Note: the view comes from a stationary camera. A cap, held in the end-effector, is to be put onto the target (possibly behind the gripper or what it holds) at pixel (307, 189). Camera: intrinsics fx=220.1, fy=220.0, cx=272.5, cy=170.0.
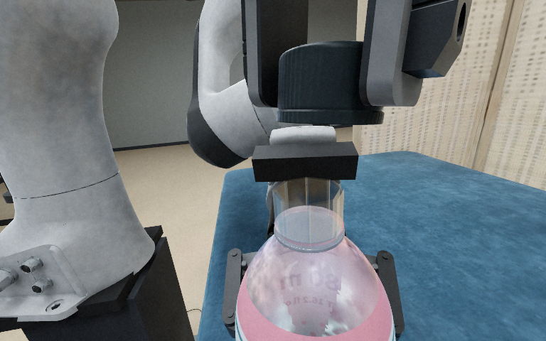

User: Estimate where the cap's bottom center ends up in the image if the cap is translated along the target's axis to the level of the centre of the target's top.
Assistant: [326, 194]

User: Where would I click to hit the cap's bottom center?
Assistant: [326, 122]

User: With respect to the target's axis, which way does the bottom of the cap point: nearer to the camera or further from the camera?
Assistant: Nearer

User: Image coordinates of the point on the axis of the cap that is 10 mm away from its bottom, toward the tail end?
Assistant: [329, 87]

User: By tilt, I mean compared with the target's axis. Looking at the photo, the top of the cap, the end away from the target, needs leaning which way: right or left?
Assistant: left

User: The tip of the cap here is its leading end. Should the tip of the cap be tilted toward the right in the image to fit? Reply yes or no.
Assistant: yes

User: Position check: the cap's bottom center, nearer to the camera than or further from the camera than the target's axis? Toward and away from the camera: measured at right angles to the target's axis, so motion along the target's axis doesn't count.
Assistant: Nearer

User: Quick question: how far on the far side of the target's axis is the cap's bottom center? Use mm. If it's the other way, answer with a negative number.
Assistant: -4.2

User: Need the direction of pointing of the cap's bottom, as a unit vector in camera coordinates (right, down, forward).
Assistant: [-0.01, 0.97, 0.25]

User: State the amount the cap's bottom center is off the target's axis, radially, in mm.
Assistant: 7.9
